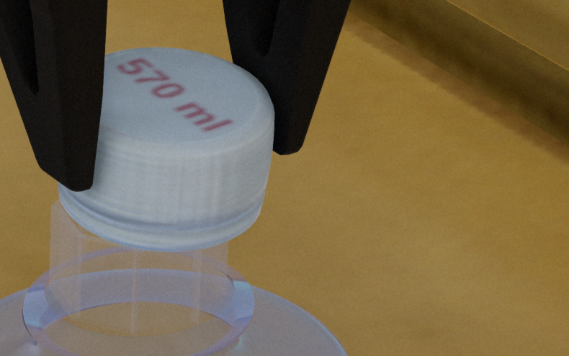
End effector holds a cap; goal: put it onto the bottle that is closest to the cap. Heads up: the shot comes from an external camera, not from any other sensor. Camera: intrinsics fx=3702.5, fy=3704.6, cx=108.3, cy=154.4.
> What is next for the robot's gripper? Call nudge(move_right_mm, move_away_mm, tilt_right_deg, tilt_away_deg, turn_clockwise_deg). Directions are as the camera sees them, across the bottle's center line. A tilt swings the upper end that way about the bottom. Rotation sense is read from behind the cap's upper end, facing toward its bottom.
nudge(-3.0, -0.5, -2, 5, 0)
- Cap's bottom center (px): [160, 197]
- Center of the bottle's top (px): [140, 209]
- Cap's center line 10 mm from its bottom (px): [164, 142]
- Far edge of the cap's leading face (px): [161, 143]
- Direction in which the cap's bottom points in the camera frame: [-0.06, 0.85, 0.52]
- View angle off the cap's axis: 58°
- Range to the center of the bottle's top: 57.8 cm
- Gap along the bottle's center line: 1.9 mm
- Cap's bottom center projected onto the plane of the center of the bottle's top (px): [159, 208]
